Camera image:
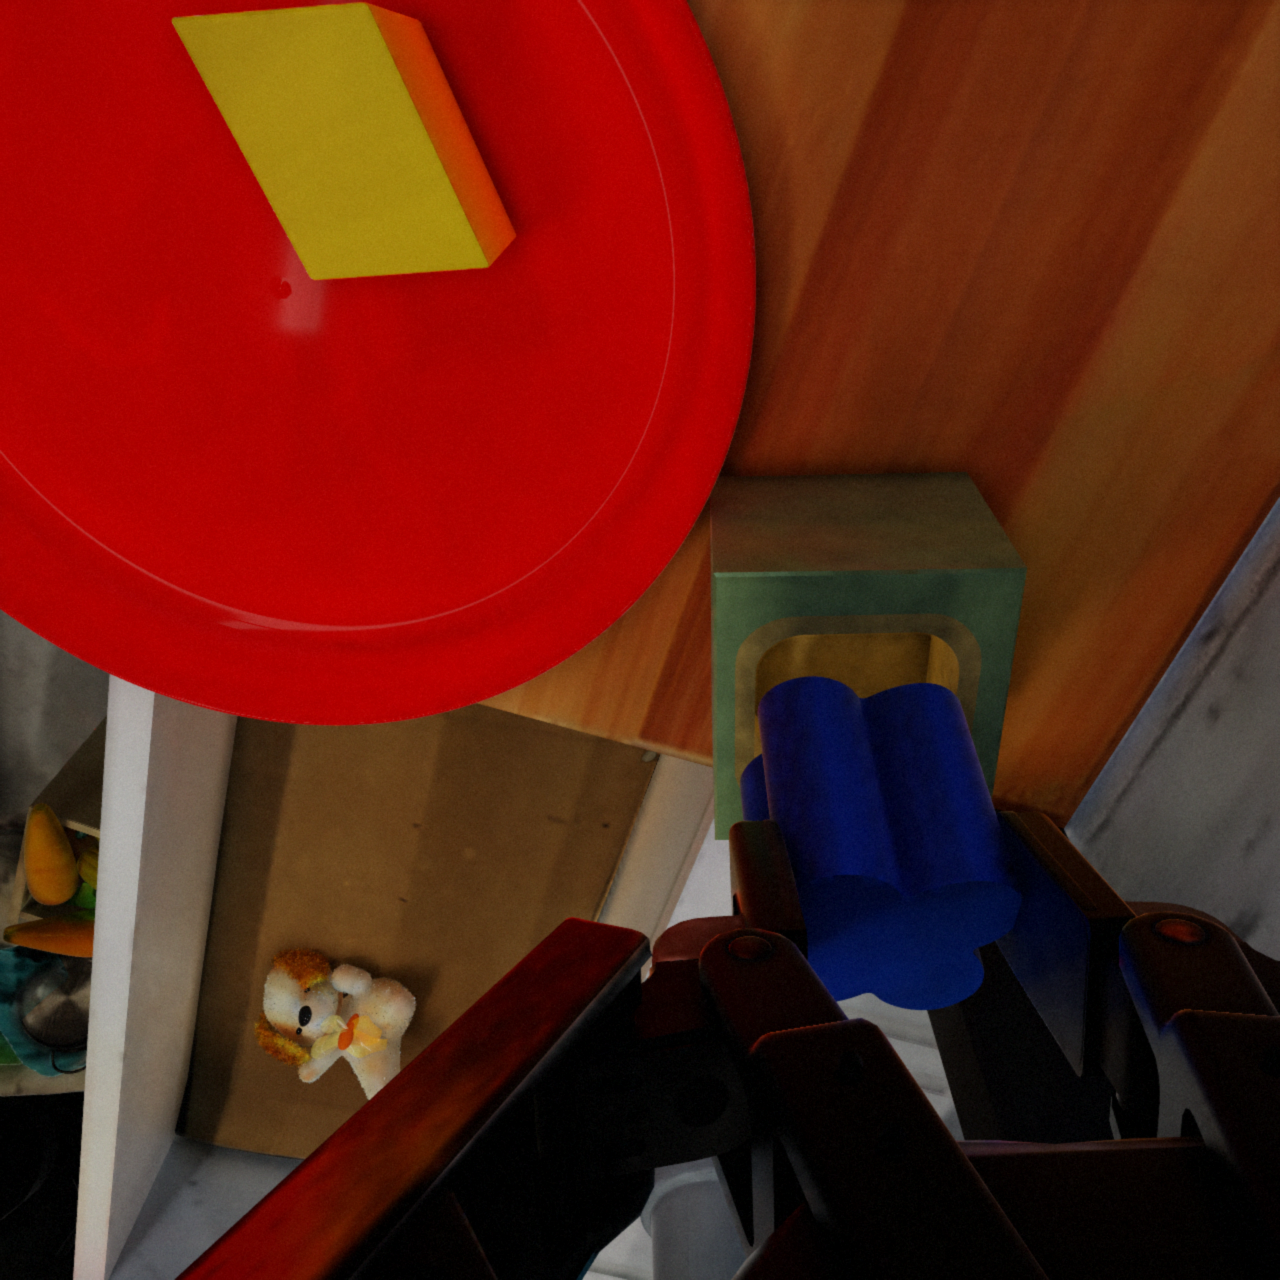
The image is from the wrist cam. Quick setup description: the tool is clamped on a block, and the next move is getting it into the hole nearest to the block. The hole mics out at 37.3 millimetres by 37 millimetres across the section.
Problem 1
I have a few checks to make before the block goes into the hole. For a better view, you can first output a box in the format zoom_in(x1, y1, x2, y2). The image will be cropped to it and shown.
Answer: zoom_in(610, 450, 1080, 920)
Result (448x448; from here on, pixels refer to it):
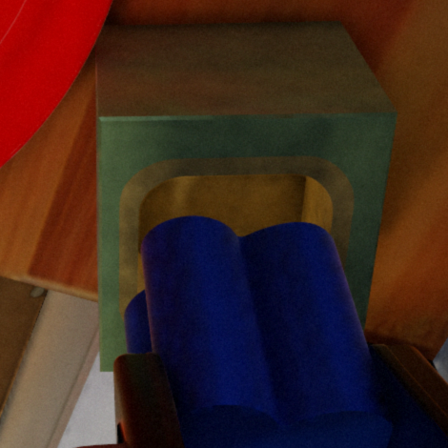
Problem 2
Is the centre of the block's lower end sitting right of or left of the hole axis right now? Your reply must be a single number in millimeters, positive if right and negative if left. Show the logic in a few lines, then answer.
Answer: Leading end at (226, 286), hole at (232, 257)
Gap along the axis ≈ 12.4 mm
Pushed straight in, it lands at (218, 249)
Its miss has a component of 12.2 px left
Scale that way ≈ 5.16 px/mm
Offset = 12.2 / 5.16 = 2.4 mm
Answer: -2.4
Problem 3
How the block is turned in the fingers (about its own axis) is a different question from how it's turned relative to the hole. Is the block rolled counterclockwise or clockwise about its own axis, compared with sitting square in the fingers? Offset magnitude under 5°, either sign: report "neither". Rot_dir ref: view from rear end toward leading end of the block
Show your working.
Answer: Across its leading end, its midline runs from (131, 280) to (319, 292)
Square in the fingers, that would run from (130, 290) to (322, 282)
So it's rolled about 9° clockwise
Answer: Clockwise
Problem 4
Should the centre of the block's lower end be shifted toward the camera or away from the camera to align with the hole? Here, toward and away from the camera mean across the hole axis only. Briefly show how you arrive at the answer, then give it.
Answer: Leading end at (226, 286), hole at (232, 257)
Gap along the axis ≈ 12.4 mm
Pushed straight in, it lands at (218, 249)
Its miss has a component of 10.4 px toward the camera
Scale that way ≈ 4.23 px/mm
Offset = 10.4 / 4.23 = 2.5 mm
Answer: Away
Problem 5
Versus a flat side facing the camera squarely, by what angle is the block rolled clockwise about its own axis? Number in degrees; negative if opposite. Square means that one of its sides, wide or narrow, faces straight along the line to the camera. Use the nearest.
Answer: 20
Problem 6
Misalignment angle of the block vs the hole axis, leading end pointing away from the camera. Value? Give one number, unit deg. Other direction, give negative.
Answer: -13
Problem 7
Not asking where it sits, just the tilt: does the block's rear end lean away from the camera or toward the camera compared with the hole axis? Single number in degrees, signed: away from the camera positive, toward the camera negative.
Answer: 13
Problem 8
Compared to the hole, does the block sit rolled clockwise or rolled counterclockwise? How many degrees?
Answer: Clockwise, 8°
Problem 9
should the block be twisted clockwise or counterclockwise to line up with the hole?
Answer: counterclockwise
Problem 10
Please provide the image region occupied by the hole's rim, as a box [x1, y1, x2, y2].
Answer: [136, 173, 338, 333]
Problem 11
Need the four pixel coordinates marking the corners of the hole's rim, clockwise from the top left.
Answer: (139, 175), (338, 173), (318, 332), (136, 333)
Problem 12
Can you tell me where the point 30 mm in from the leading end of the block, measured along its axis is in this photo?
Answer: (253, 423)
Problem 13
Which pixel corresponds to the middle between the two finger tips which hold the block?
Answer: (260, 399)
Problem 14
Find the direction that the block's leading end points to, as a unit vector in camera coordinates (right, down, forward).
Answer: [0.00, -0.67, 0.74]
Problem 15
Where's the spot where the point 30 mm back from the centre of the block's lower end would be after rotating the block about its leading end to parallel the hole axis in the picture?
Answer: (249, 395)
